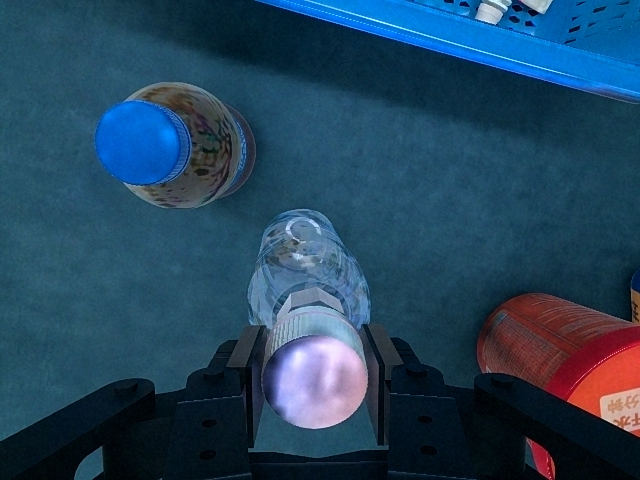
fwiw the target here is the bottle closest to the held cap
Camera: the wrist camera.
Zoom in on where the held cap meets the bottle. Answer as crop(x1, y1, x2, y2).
crop(220, 250, 400, 430)
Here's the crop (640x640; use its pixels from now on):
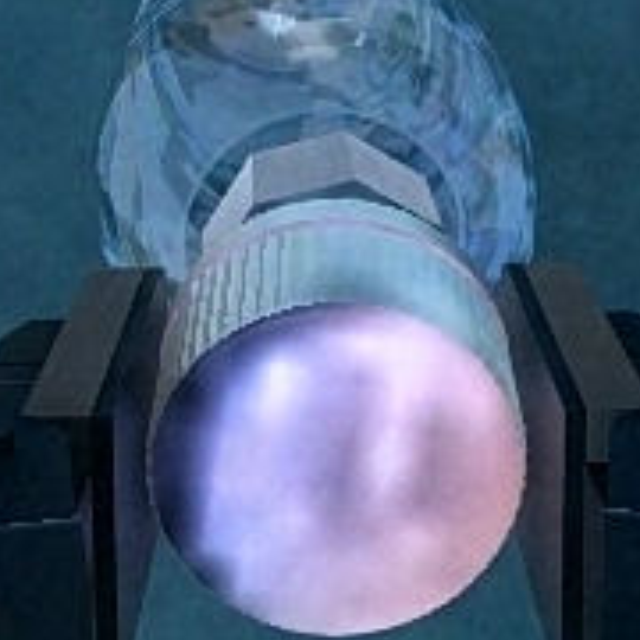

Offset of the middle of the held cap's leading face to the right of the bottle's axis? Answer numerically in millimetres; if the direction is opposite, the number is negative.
-0.5

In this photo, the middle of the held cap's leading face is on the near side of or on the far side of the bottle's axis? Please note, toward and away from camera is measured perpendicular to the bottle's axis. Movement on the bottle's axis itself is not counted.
Far side

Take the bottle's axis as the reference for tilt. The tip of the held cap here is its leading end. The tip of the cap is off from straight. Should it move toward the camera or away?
away

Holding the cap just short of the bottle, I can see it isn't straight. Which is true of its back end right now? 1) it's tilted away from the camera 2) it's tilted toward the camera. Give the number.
1

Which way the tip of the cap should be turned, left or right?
It should be turned to the left.

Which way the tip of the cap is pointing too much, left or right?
It points too much to the right.

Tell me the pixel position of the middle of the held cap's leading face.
[335, 358]

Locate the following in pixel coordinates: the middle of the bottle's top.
[333, 308]

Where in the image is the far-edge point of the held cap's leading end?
[358, 509]

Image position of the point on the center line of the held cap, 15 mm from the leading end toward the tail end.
[336, 443]

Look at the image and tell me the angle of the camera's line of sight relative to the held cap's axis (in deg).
28°

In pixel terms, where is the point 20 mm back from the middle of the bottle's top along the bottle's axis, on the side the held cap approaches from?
[347, 397]

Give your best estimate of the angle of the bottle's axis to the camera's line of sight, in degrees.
23°

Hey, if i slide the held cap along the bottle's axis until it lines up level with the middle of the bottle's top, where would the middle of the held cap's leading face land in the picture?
[329, 316]

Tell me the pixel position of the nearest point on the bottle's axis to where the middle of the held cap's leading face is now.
[339, 349]
